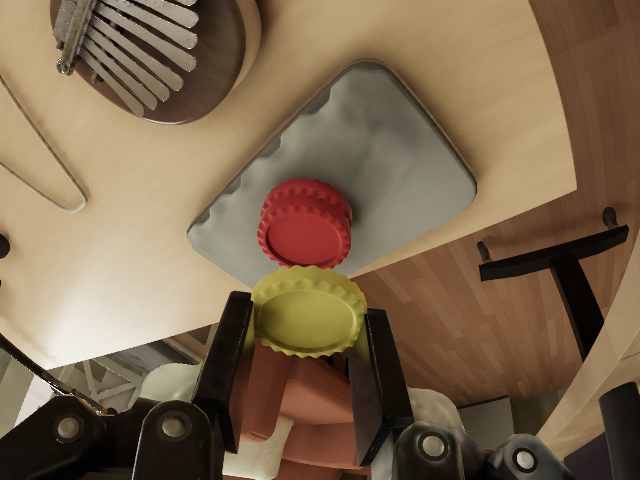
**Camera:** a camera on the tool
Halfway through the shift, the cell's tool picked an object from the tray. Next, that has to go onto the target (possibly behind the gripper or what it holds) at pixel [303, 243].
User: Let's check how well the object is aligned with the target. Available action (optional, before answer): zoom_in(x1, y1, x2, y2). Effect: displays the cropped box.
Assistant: zoom_in(170, 150, 440, 420)
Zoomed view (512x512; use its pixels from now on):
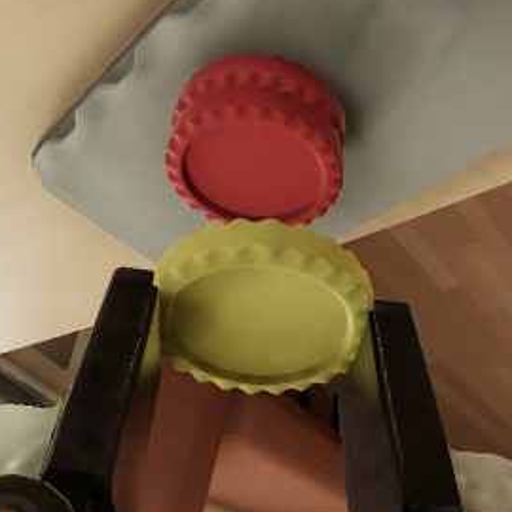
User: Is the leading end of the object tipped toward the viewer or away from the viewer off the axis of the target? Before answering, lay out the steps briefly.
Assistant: Leading end at (260, 300)
10 mm back along its center line: (257, 355)
If it were straight, that would be at (251, 361)
The difference has a component of 5.5 px toward the viewer
At about 3.35 px/mm, that's 5.5 / 3.35 = 1.6 mm
Its back end leans asin(1.6 / 10) = 9° that way, so its leading end points away from the viewer
So: away
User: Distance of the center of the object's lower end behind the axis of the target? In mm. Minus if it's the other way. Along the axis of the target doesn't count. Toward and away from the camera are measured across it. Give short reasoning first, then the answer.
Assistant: Leading end at (260, 300), target at (252, 177)
Gap along the axis ≈ 27.5 mm
Pushed straight on, it lands at (281, 165)
Its miss has a component of 16.8 px toward the viewer
Scale that way ≈ 3.99 px/mm
Offset = 16.8 / 3.99 = 4.2 mm
So: -4.2
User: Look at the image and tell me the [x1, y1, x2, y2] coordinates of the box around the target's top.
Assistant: [164, 106, 342, 234]
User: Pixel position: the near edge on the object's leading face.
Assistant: (275, 217)
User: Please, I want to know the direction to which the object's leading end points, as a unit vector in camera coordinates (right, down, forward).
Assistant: [0.02, -0.60, 0.80]
